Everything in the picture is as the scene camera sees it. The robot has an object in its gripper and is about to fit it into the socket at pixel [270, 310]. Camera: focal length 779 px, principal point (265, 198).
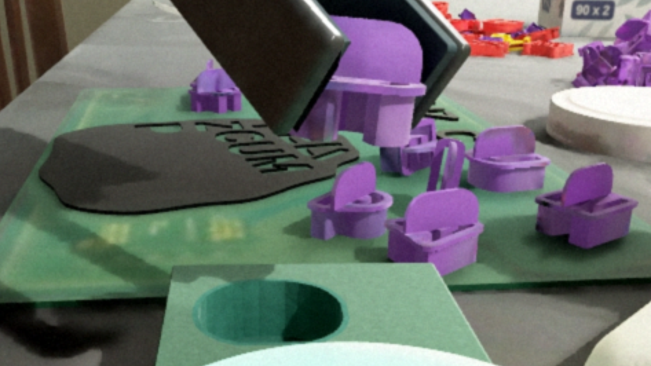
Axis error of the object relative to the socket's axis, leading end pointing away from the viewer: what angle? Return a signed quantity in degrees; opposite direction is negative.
-5
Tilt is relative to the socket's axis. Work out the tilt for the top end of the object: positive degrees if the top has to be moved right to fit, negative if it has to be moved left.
-5°
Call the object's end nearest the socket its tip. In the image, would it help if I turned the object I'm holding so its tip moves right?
Yes
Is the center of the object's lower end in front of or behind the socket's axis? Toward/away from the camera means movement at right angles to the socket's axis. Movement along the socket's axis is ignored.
Behind
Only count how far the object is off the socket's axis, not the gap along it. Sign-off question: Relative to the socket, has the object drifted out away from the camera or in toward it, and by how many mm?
Out away from the camera, 10 mm
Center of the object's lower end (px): (345, 134)
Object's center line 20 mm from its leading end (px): (357, 34)
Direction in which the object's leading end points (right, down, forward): [-0.09, 0.97, 0.24]
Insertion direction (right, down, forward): [-0.01, 0.95, 0.33]
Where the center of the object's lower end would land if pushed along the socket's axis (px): (338, 290)
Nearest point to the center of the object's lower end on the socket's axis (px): (272, 146)
